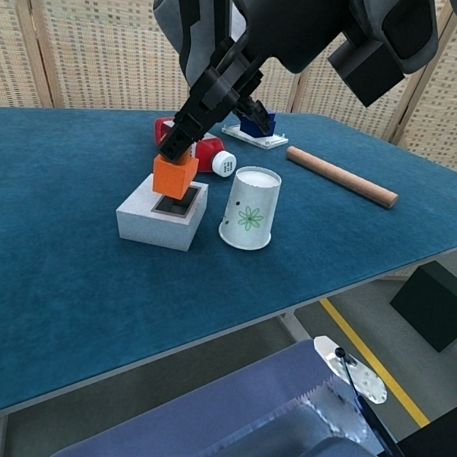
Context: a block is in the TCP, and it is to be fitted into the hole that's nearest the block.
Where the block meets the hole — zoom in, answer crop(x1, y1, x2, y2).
crop(100, 130, 210, 240)
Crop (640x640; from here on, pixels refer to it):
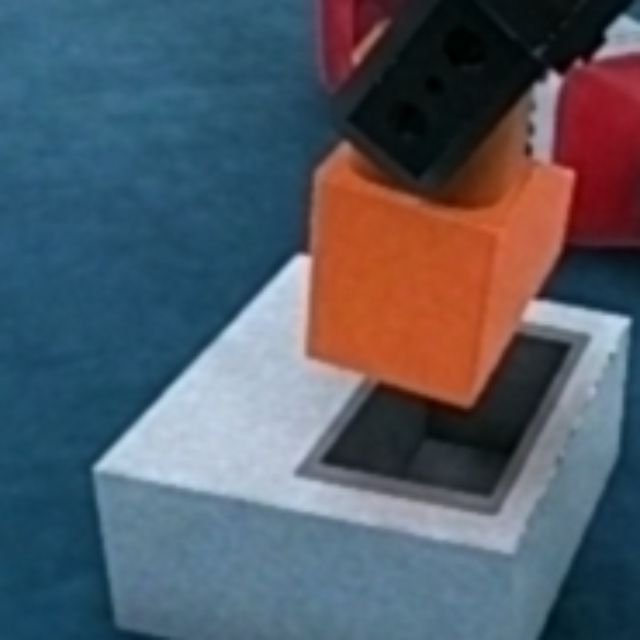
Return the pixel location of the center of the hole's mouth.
(456, 398)
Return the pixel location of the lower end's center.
(442, 299)
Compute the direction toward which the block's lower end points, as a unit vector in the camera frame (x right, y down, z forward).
[-0.24, 0.72, 0.65]
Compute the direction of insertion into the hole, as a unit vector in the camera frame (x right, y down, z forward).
[-0.13, 0.79, 0.60]
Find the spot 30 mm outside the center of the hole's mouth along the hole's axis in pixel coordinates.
(458, 271)
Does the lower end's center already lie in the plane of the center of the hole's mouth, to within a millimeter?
No
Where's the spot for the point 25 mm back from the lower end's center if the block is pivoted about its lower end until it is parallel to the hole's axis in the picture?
(443, 180)
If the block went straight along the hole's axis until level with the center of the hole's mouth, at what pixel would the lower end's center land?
(440, 418)
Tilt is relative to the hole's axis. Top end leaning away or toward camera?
toward
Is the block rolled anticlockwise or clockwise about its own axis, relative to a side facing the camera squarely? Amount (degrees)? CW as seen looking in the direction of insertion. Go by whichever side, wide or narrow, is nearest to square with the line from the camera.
Clockwise, 15°
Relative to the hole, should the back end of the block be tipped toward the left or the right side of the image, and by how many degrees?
Toward the left side, 6 degrees
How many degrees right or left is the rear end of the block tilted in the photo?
6° right.
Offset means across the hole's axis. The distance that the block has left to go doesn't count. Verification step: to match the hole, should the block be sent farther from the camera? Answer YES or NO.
YES
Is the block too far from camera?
No
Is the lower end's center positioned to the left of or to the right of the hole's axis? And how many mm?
Left, 3.1 mm
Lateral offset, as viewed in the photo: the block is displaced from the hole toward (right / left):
Left
